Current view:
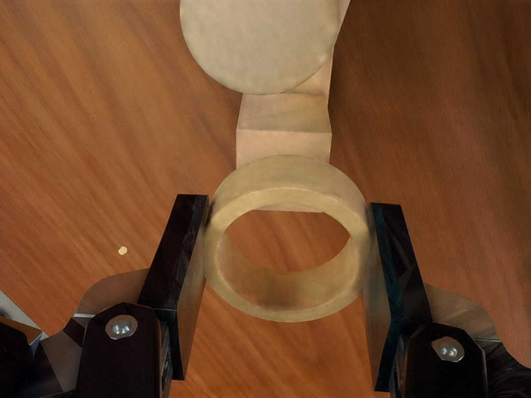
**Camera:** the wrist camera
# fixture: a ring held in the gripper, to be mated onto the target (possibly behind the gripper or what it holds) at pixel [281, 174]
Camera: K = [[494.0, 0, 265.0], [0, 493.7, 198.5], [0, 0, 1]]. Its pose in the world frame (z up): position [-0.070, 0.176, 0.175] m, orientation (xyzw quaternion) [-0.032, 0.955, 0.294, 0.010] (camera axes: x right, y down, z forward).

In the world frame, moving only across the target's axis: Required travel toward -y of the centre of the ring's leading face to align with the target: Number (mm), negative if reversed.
-3.1
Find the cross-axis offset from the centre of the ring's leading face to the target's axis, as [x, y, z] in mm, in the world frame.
[1.6, 3.1, 0.0]
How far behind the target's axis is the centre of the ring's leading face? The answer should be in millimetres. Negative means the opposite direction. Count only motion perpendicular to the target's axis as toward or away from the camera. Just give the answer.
-3.0
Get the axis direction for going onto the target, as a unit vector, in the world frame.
[0.00, 0.00, -1.00]
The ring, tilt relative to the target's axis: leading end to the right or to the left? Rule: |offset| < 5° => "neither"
neither
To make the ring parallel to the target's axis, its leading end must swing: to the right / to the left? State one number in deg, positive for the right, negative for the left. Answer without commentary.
-1
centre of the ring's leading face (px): (288, 222)
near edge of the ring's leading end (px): (289, 152)
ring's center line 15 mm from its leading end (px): (286, 261)
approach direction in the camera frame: [0.04, -0.56, 0.83]
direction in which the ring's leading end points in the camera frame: [0.06, -0.56, 0.83]
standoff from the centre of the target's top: 28.8 mm
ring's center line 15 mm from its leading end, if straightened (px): (288, 261)
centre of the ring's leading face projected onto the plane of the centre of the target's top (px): (287, 165)
